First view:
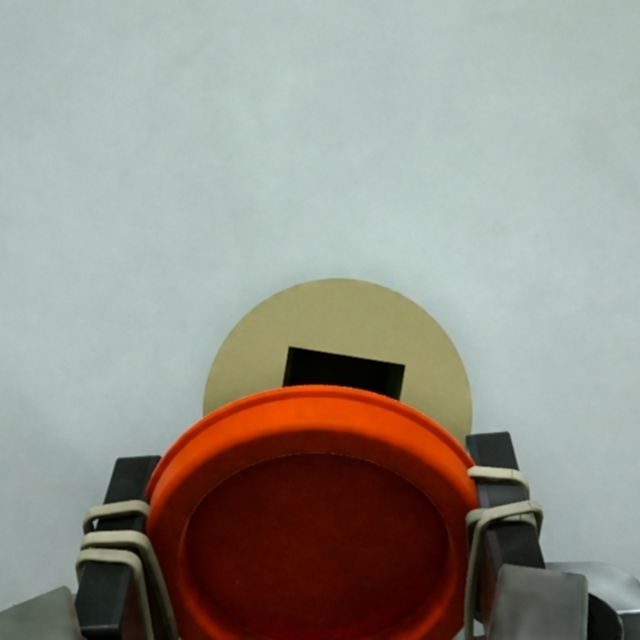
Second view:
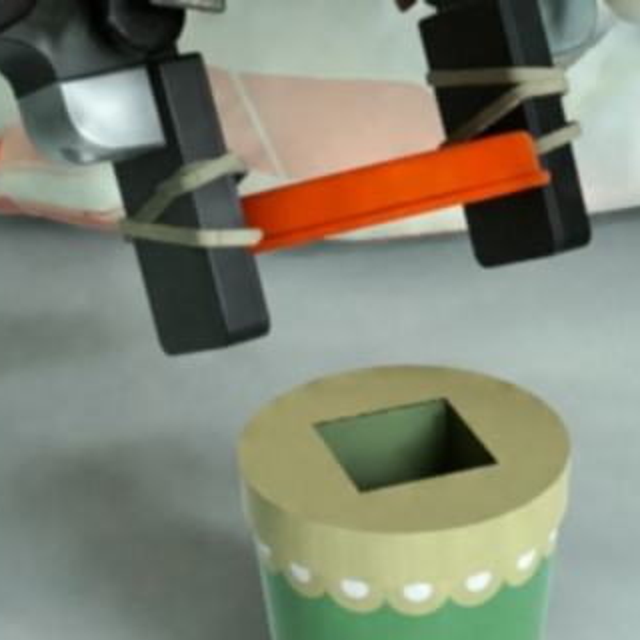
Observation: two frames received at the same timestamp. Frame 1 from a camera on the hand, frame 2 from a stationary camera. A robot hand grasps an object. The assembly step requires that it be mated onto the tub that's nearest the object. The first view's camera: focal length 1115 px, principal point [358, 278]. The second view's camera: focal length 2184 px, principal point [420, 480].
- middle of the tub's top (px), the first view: [337, 413]
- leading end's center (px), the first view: [317, 533]
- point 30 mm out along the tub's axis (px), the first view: [339, 438]
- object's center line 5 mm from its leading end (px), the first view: [317, 556]
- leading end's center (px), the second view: [368, 225]
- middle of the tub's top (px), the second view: [403, 443]
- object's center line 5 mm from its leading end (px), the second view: [359, 190]
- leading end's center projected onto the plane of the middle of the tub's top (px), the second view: [373, 395]
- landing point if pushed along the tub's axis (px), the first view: [319, 497]
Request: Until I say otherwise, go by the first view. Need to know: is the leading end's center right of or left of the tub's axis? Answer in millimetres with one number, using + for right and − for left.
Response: -3.1
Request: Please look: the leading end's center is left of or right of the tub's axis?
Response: left
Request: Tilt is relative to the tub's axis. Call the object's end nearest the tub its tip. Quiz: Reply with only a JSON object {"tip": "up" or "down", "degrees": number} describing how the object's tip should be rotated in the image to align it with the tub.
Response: {"tip": "down", "degrees": 27}
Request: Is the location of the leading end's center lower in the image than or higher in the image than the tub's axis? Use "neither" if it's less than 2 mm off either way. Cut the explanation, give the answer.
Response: lower
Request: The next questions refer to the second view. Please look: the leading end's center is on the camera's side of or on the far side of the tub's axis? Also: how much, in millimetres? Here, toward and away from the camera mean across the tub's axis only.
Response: far side, 14.1 mm
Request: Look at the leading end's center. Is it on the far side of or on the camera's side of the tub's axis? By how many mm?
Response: far side, 14.1 mm
